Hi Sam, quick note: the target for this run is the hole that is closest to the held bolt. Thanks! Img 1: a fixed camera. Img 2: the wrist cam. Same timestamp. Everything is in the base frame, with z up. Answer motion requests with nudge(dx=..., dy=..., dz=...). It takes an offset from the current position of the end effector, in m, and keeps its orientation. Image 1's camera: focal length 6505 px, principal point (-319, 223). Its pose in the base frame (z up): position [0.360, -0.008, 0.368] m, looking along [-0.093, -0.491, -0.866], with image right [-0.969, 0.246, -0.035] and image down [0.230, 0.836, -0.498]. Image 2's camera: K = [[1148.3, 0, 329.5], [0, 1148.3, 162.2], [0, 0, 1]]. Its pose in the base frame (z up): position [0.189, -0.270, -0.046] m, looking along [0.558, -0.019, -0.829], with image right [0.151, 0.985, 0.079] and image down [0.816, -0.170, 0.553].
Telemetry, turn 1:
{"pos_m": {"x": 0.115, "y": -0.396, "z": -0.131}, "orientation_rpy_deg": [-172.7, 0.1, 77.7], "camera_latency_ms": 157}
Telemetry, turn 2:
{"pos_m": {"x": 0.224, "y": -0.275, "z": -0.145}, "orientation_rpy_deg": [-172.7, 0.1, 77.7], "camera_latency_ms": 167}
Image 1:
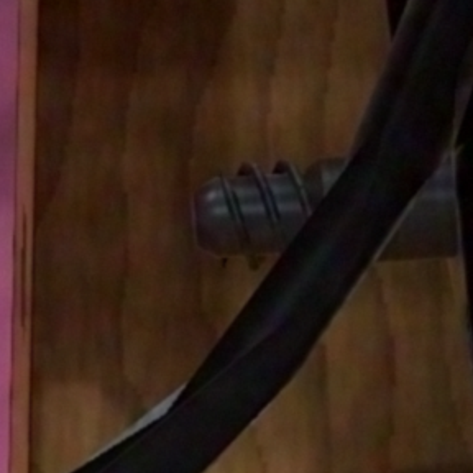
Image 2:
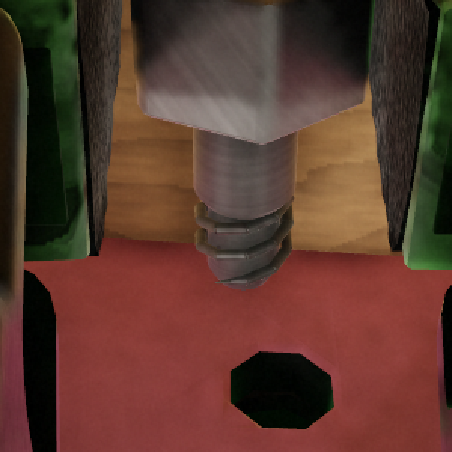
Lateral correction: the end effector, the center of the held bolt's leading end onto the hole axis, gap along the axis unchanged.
nudge(dx=0.002, dy=0.006, dz=0.000)
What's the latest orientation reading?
[-172.7, 0.1, 77.7]
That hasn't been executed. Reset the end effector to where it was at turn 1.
nudge(dx=-0.109, dy=-0.121, dz=0.014)
